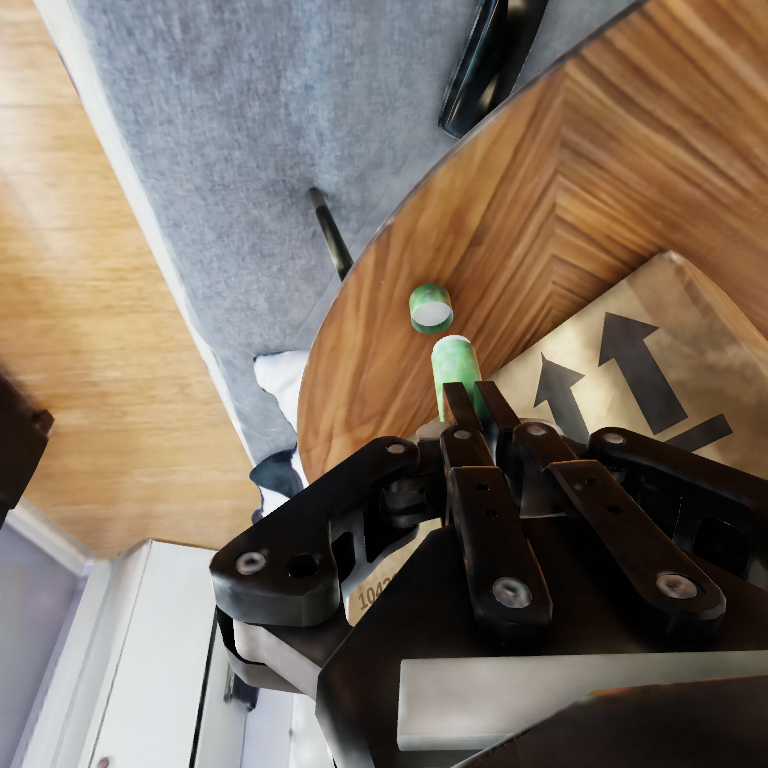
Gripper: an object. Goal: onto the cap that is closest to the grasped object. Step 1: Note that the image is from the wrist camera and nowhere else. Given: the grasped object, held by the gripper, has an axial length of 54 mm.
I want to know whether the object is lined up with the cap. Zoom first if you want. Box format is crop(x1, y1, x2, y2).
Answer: crop(350, 240, 500, 390)
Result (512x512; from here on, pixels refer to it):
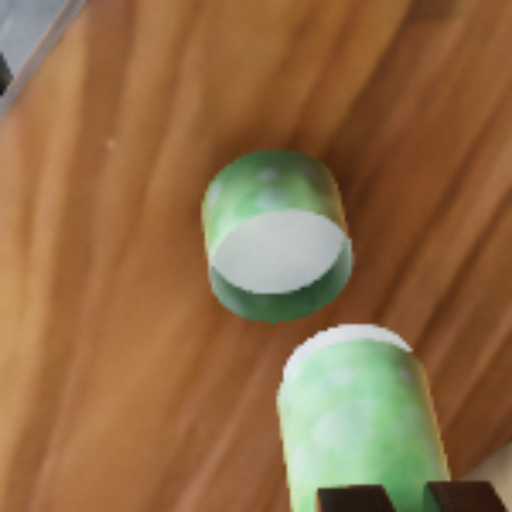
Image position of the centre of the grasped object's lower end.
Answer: [347, 367]
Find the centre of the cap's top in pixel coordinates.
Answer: [277, 244]
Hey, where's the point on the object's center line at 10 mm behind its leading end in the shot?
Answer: [358, 425]
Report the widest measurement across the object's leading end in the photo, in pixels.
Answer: 133
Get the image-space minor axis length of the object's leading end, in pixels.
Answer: 93
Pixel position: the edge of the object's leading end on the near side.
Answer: [338, 320]
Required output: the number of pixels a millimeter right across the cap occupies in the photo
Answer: 7.8
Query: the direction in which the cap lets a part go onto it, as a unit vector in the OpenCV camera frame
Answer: [-0.04, -0.74, 0.68]
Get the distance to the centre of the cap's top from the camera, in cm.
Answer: 20.9 cm
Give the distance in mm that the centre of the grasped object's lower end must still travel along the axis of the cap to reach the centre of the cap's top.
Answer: 18 mm
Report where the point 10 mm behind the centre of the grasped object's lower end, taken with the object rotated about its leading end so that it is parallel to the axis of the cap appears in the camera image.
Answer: [358, 425]
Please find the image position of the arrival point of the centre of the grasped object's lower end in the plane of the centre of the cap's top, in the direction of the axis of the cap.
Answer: [327, 272]
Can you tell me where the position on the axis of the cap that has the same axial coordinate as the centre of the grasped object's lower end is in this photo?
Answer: [294, 340]
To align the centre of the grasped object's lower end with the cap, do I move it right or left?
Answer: Left
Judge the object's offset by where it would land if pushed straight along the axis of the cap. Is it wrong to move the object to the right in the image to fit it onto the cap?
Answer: Yes
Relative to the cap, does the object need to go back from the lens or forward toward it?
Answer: Forward toward the lens, 6 mm.
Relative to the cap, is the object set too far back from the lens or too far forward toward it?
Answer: Too far back from the lens, 6 mm.
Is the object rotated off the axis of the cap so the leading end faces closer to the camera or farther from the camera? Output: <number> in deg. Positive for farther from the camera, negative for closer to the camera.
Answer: -1
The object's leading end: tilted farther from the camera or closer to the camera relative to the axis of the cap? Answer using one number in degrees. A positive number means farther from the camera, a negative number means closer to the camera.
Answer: -1
